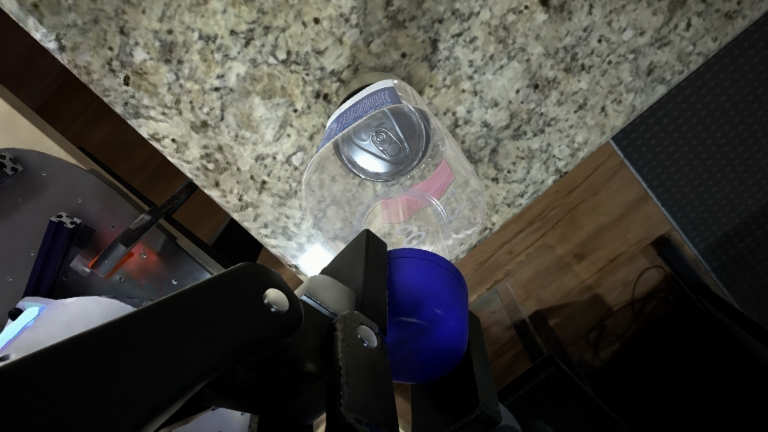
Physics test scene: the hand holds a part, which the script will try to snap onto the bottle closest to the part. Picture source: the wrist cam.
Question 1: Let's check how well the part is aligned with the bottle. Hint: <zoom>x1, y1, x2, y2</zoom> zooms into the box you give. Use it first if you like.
<zoom>310, 200, 520, 410</zoom>
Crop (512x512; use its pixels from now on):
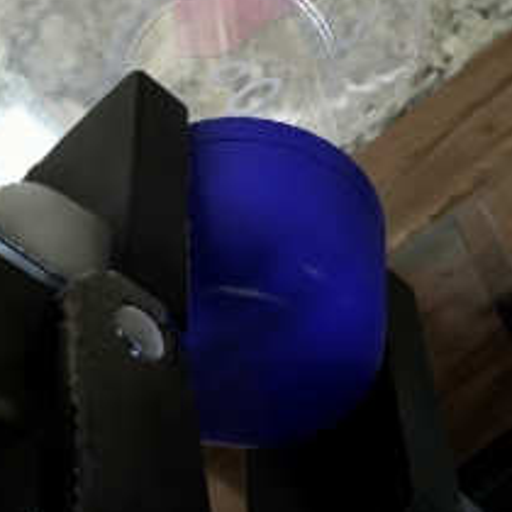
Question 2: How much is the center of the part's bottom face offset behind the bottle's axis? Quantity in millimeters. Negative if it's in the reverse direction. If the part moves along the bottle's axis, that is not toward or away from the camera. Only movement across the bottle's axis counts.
4.0
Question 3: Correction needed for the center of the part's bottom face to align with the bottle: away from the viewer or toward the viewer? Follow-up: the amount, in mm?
Toward, 4.0 mm
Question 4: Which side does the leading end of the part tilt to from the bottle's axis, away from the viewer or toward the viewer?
Toward
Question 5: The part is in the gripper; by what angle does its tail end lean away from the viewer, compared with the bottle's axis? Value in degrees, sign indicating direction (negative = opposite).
11.7
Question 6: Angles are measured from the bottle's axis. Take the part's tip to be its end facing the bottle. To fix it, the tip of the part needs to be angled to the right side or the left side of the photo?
It needs to be angled to the left side.
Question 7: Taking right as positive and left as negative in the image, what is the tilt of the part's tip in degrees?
10.4°
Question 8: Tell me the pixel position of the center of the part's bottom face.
[245, 225]
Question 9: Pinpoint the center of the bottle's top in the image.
[232, 147]
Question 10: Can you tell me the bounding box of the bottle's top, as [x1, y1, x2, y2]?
[127, 49, 338, 241]
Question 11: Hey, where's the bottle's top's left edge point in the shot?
[127, 165]
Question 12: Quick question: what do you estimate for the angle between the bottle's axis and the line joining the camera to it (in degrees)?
25.4°
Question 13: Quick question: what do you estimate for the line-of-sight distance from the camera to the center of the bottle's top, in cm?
14.5 cm
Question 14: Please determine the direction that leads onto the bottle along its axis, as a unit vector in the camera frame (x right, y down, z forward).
[-0.03, -0.34, 0.94]
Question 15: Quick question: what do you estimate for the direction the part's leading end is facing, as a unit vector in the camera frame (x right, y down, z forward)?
[0.11, -0.54, 0.83]
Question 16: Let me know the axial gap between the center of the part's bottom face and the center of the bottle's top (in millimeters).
11.9 mm
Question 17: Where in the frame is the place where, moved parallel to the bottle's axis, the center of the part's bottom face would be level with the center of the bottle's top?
[237, 178]
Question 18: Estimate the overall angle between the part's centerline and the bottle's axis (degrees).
15.6°
